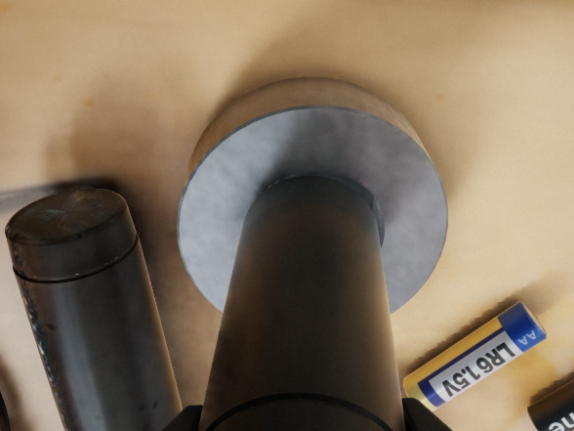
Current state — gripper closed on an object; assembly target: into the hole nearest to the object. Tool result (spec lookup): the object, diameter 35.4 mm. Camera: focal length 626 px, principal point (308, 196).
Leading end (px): (310, 237)
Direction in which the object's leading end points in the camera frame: [0.02, -0.42, 0.91]
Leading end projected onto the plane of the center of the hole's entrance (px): (309, 228)
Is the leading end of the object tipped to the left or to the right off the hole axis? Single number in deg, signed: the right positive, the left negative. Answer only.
5
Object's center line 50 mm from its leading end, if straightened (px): (328, 376)
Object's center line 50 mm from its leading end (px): (304, 365)
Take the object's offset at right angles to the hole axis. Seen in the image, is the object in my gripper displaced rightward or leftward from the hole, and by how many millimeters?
Leftward, 1.2 mm
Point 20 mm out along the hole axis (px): (320, 278)
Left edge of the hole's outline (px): (243, 244)
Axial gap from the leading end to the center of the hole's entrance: 4.3 mm
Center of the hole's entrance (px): (314, 234)
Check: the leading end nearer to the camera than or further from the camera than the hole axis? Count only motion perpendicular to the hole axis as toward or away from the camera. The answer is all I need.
Nearer
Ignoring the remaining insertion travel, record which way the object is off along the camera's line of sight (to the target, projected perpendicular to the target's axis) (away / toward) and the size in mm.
Toward, 2.1 mm
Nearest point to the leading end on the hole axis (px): (315, 243)
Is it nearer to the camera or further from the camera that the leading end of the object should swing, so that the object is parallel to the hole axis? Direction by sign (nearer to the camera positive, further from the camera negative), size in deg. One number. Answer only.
4
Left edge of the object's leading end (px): (243, 243)
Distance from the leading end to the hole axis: 2.4 mm
